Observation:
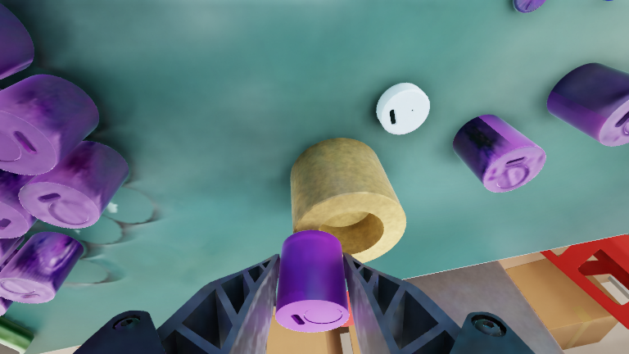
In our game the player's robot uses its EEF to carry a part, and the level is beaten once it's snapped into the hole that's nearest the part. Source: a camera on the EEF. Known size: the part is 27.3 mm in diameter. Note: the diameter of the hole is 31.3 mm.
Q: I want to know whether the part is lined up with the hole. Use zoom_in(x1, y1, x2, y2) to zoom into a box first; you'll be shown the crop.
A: zoom_in(230, 124, 460, 354)
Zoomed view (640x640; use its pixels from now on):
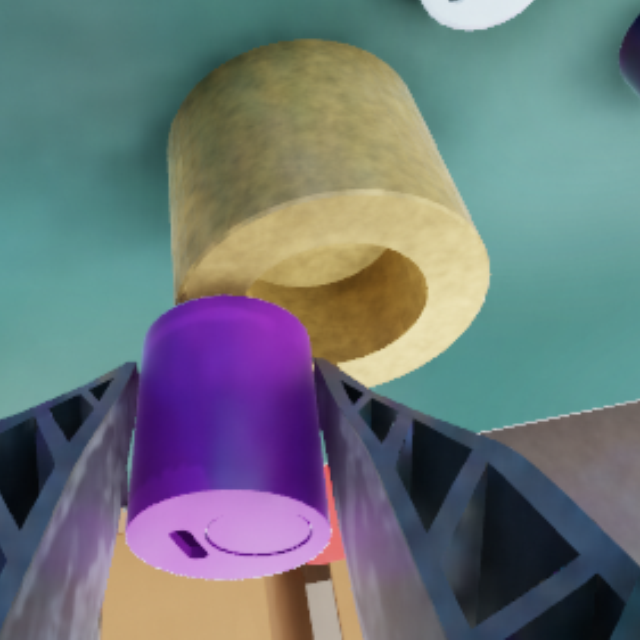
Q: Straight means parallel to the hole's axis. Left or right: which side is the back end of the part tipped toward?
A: Left
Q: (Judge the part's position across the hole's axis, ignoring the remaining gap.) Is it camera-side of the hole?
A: No.
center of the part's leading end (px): (226, 347)
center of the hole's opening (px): (333, 309)
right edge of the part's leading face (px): (310, 339)
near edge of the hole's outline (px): (327, 245)
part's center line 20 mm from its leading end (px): (227, 465)
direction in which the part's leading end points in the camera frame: [-0.02, -0.64, 0.77]
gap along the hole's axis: 0.003 m
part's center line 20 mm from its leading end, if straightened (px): (239, 465)
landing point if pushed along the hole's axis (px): (225, 333)
